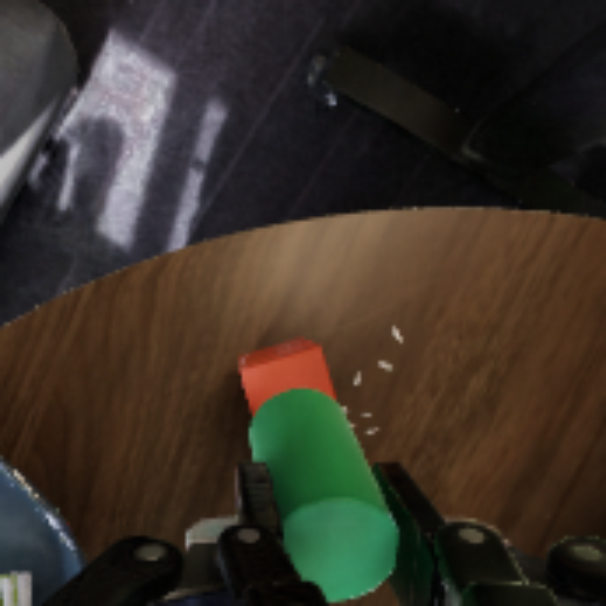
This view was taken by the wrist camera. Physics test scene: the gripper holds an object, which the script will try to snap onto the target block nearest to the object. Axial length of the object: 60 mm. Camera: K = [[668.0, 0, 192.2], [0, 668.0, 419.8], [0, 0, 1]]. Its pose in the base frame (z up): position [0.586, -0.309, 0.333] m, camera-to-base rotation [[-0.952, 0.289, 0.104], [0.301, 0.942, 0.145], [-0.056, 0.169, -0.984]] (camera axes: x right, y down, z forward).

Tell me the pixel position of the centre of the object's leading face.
(298, 430)
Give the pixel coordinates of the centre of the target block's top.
(291, 398)
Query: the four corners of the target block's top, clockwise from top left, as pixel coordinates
(238, 370), (321, 344), (344, 425), (262, 449)
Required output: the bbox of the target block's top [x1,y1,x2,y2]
[238, 344, 344, 449]
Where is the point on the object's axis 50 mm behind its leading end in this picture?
(327, 530)
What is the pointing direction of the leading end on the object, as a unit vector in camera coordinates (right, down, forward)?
[0.00, -0.45, 0.89]
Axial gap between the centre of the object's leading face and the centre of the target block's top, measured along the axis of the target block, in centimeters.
Can't tell exactly from nearly end-on: about 1.60 to 4.00 cm. A look from the side would settle it.
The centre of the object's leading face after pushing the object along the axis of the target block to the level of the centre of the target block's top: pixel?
(289, 415)
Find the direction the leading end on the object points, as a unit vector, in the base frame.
[-0.04, -0.29, -0.96]
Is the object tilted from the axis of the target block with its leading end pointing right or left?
left
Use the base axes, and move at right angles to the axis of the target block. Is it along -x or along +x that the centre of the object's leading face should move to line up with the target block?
-x
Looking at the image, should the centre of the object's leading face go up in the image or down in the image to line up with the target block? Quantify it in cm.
up, 0.58 cm
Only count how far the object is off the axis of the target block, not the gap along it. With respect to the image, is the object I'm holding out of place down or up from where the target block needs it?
down
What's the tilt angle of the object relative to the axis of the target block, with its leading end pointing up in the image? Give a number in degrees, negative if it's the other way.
+17
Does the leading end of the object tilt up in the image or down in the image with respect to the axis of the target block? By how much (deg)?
up, 17 degrees
